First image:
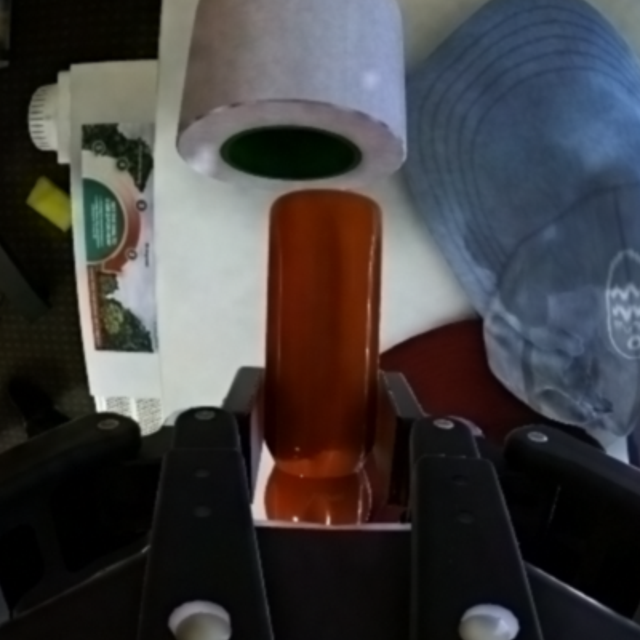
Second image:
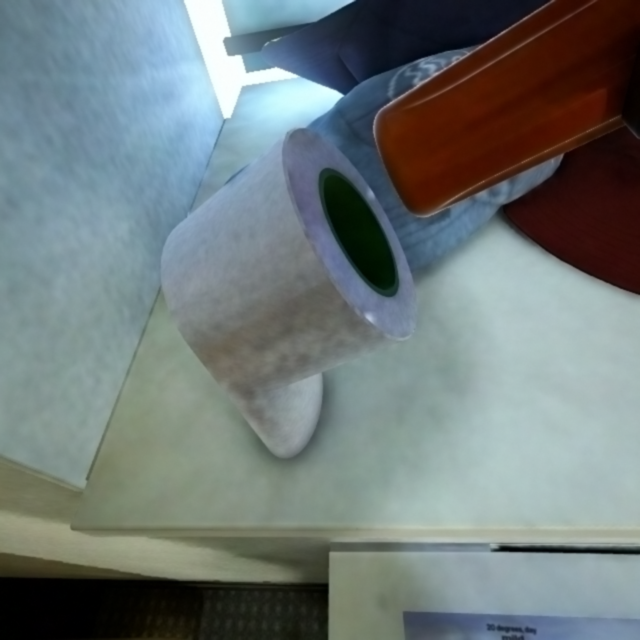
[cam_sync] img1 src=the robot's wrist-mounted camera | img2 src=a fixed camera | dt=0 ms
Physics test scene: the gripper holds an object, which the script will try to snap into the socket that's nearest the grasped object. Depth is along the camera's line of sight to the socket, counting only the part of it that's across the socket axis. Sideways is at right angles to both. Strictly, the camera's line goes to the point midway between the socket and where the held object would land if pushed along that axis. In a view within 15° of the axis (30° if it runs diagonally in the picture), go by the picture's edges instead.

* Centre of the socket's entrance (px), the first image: (290, 156)
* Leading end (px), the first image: (326, 198)
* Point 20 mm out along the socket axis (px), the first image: (287, 224)
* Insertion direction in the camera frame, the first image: [0.04, -1.00, 0.01]
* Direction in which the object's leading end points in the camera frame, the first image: [0.03, -0.99, -0.10]
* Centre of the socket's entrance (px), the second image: (362, 232)
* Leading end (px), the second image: (392, 171)
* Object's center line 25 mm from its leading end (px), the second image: (489, 118)
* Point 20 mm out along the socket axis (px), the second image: (429, 193)
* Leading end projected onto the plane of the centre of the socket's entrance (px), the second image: (350, 198)
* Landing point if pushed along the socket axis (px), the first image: (327, 151)

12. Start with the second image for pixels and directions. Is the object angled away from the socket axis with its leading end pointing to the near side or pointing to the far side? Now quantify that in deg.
Near side, 4 degrees

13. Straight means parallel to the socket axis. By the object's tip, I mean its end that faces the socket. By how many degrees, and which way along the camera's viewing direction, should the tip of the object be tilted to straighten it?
4° away from the camera

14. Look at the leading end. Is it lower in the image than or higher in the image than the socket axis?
Higher

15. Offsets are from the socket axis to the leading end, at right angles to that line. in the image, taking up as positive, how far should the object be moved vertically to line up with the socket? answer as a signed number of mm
-10 mm

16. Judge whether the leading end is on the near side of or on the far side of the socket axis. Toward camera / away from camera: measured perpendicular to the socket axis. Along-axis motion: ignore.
Far side

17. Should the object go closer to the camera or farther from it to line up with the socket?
Closer

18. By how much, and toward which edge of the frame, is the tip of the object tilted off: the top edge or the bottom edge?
4° toward the top edge

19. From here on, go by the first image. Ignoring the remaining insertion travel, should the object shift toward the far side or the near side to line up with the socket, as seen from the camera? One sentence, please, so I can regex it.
It should shift toward the far side.

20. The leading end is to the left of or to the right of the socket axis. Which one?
Right

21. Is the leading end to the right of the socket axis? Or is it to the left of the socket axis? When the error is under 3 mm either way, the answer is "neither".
Right
